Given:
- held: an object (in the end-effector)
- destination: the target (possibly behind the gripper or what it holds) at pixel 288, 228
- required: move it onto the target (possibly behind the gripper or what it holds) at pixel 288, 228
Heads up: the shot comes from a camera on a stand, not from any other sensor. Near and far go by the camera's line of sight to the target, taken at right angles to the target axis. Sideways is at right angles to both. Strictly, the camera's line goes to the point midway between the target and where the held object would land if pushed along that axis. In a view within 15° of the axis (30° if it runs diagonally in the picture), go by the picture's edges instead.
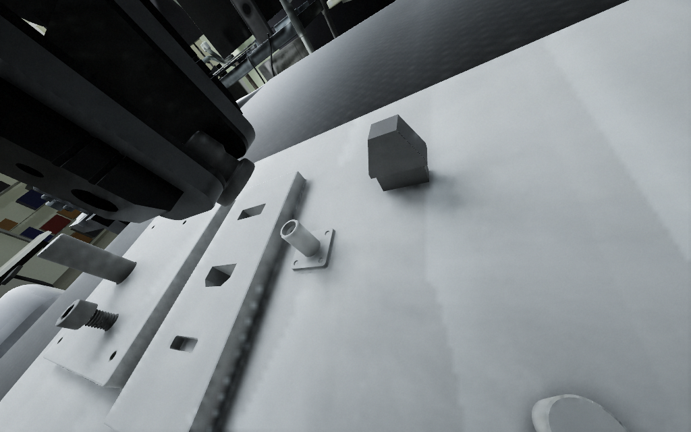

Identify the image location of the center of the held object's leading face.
[241, 185]
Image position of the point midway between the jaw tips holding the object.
[192, 157]
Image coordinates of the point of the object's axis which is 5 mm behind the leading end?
[223, 175]
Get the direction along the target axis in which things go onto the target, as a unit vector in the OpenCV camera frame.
[0.47, 0.59, 0.66]
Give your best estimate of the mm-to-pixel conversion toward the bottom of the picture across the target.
2.8
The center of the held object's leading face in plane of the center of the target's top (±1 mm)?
no
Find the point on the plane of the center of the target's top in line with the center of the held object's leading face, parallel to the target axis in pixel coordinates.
[293, 230]
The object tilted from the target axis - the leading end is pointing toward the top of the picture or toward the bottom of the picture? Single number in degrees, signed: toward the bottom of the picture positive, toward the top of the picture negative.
-11
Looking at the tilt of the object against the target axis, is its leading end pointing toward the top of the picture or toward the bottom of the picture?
up
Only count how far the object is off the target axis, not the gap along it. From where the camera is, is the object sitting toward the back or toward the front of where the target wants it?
front
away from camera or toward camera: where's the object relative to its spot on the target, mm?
toward camera, 3 mm
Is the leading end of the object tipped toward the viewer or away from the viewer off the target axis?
toward
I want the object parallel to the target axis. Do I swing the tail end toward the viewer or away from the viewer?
toward
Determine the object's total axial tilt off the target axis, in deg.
16
